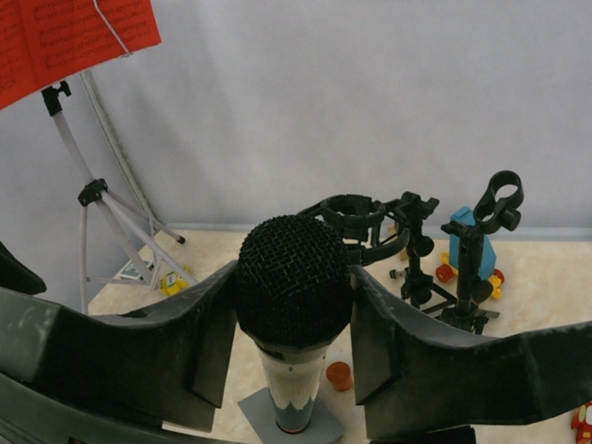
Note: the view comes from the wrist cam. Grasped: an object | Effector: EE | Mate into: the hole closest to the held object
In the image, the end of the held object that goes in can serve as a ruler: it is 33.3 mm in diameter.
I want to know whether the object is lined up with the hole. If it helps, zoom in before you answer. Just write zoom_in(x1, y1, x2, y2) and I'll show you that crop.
zoom_in(240, 344, 340, 444)
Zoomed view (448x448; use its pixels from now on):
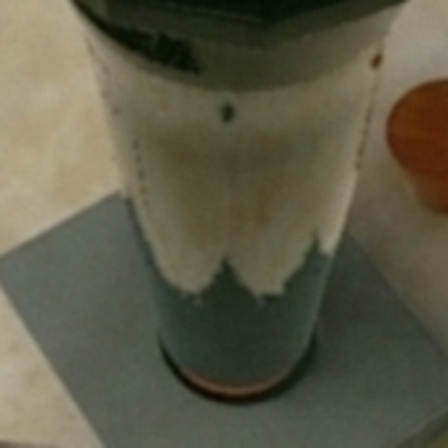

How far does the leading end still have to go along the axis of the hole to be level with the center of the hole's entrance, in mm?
Can't tell exactly when looking along the axis: roughly 2 to 37 mm. A side view would settle it.

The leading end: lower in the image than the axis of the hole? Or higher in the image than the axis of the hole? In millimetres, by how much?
1.6 mm lower

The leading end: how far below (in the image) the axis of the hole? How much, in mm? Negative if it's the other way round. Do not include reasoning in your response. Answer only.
1.6

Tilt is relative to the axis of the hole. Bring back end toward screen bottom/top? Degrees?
Toward screen bottom, 3°

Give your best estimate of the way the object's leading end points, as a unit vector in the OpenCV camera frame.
[-0.01, 0.77, 0.64]

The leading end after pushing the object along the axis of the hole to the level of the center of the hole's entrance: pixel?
[236, 336]

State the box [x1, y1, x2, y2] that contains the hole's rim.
[157, 256, 320, 405]

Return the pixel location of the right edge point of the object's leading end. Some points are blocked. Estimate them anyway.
[306, 329]

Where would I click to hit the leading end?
[235, 329]

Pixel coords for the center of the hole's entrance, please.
[239, 330]

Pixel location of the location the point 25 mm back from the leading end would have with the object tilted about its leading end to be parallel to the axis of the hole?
[234, 308]

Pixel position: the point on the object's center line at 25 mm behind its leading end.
[235, 302]

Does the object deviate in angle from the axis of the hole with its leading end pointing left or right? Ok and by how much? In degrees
1° left

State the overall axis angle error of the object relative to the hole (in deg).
4
